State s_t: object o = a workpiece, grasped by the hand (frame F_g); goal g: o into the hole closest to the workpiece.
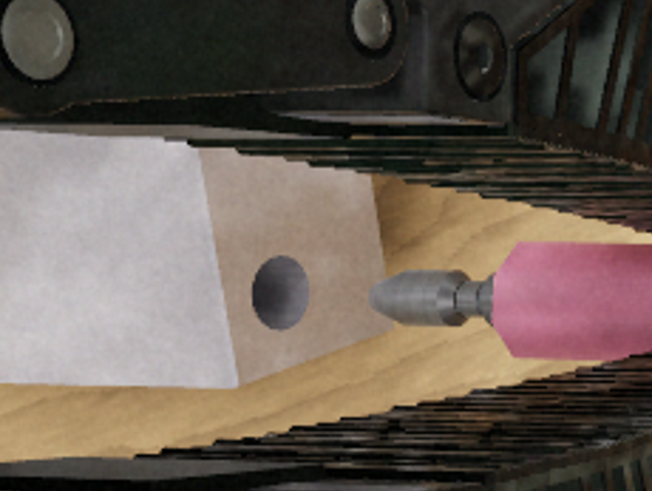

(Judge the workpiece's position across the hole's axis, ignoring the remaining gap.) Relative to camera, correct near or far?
Far
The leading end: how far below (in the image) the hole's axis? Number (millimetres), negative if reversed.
0.3
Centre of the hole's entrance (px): [281, 293]
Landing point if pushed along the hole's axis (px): [253, 295]
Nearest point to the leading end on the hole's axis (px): [402, 294]
